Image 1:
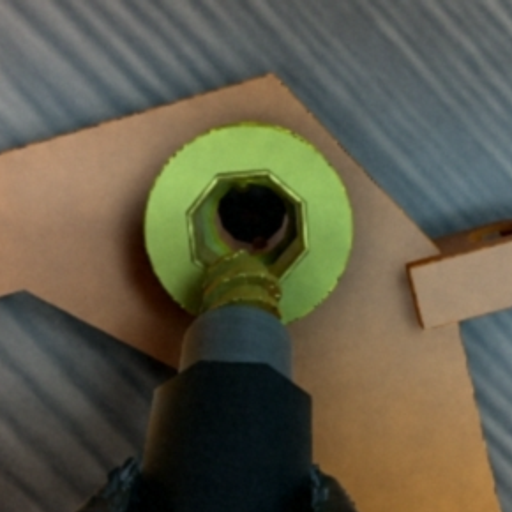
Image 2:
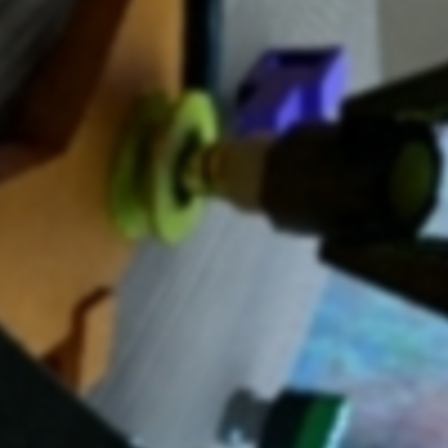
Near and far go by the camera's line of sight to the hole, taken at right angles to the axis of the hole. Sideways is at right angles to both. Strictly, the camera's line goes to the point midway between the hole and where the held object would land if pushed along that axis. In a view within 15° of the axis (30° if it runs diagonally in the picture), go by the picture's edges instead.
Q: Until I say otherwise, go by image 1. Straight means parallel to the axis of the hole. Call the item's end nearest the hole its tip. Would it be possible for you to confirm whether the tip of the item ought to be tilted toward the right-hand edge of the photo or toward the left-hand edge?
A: It ought to be tilted toward the left-hand edge.
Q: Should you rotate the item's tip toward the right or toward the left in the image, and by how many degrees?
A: Toward the left, 1.7°
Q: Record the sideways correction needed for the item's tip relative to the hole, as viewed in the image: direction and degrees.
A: Left, 1.7°
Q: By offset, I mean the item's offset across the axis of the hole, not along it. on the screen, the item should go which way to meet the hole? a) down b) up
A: b
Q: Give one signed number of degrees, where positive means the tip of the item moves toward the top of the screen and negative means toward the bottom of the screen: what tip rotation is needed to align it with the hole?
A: -28.9
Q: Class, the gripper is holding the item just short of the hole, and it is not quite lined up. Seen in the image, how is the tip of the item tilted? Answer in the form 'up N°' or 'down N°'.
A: up 28.9°
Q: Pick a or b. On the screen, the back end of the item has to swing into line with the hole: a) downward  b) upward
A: b
